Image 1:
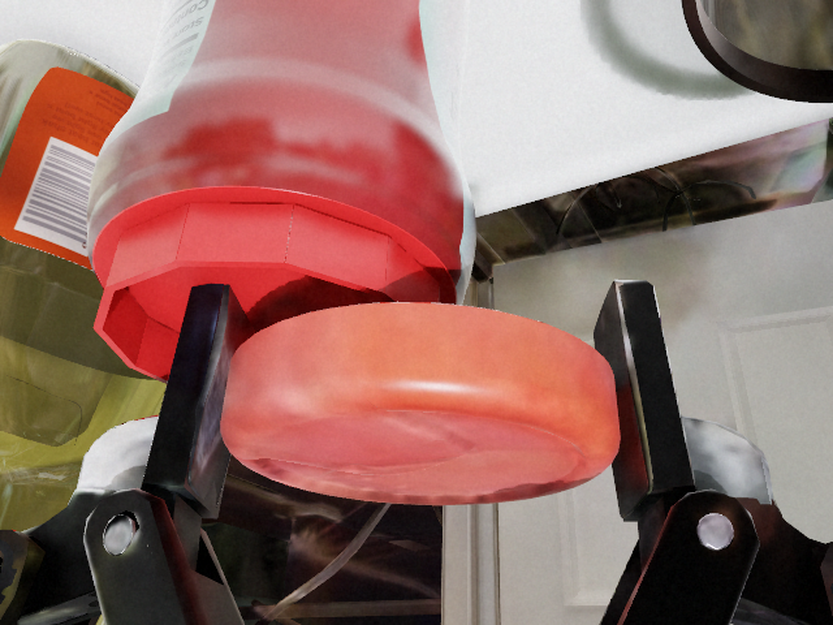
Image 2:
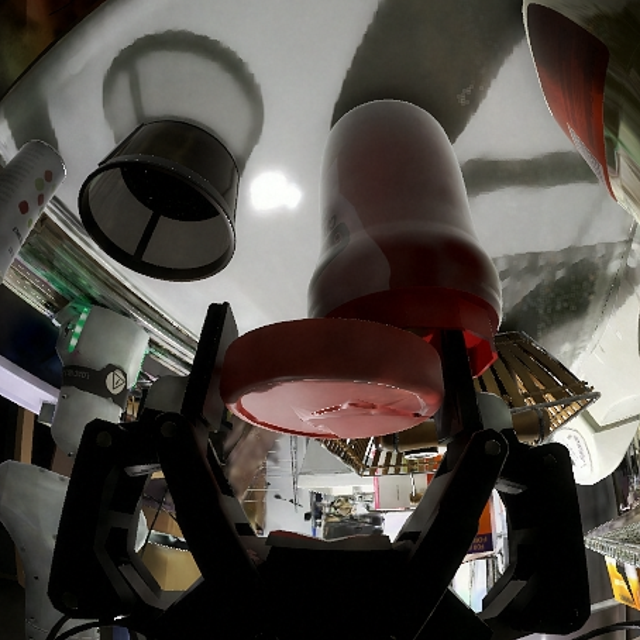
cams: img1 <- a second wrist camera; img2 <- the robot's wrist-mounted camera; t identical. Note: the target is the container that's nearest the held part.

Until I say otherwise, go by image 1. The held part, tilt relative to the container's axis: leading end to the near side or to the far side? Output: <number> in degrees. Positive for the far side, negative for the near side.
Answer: -1

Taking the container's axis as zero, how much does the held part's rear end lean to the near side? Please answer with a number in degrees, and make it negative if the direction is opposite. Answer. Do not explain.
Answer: -1

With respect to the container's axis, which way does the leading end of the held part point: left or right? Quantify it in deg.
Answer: 0 deg
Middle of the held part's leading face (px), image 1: (421, 388)
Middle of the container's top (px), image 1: (272, 353)
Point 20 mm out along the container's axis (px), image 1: (255, 466)
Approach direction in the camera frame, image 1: [0.04, -0.88, 0.48]
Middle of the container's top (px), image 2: (410, 368)
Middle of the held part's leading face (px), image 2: (332, 372)
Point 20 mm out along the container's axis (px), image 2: (414, 427)
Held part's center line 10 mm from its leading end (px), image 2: (331, 403)
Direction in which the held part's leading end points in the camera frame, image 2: [0.01, -0.74, 0.67]
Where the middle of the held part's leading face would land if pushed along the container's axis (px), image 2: (332, 360)
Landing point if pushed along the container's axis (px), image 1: (422, 367)

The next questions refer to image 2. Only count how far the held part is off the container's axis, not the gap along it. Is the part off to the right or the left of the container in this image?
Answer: The left

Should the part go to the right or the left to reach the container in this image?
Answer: The right

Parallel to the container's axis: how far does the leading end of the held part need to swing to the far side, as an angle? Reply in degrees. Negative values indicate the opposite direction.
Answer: -1

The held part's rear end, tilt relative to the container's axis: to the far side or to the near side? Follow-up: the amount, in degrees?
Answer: Near side, 1 deg
